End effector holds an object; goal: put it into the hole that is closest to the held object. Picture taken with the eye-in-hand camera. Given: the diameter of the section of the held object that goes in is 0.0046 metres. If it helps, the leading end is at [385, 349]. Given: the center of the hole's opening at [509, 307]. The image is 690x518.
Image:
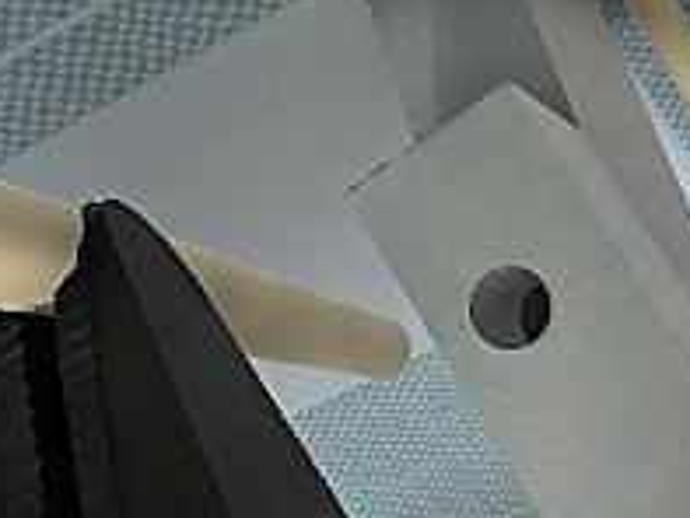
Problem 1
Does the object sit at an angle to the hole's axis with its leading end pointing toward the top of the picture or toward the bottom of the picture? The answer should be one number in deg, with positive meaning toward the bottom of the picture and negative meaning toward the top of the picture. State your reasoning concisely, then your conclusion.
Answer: Leading end at [385, 349]
20 mm back along its center line: [268, 317]
If it were straight, that would be at [275, 340]
The difference has a component of 22.5 px toward the top of the picture
At about 17.81 px/mm, that's 22.5 / 17.81 = 1.3 mm
Its rear end leans asin(1.3 / 20) = 4° that way, so its leading end points toward the bottom of the picture
Answer: 4

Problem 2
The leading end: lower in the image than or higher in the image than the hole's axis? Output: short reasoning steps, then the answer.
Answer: Leading end at [385, 349], hole at [509, 307]
Gap along the axis ≈ 16.9 mm
Pushed straight in, it lands at [453, 354]
Its miss has a component of 46.5 px toward the bottom of the picture
Scale that way ≈ 13.2 px/mm
Offset = 46.5 / 13.2 = 3.5 mm
Answer: Lower

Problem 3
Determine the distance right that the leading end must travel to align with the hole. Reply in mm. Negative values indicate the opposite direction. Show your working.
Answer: Leading end at [385, 349], hole at [509, 307]
Gap along the axis ≈ 16.9 mm
Pushed straight in, it lands at [453, 354]
Its miss has a component of 56.4 px left
Scale that way ≈ 12.74 px/mm
Offset = 56.4 / 12.74 = 4.4 mm
Answer: 4.4

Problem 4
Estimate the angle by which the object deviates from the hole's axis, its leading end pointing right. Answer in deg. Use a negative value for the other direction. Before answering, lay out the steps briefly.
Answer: Leading end at [385, 349]
20 mm back along its center line: [268, 317]
If it were straight, that would be at [275, 340]
The difference has a component of 8.0 px left
At about 16.52 px/mm, that's 8.0 / 16.52 = 0.5 mm
Its rear end leans asin(0.5 / 20) = 1° that way, so its leading end points right
Answer: 1
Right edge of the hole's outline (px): [551, 306]
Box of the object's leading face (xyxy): [356, 318, 414, 380]
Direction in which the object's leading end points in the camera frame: [0.34, 0.19, 0.92]
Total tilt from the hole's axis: 4°
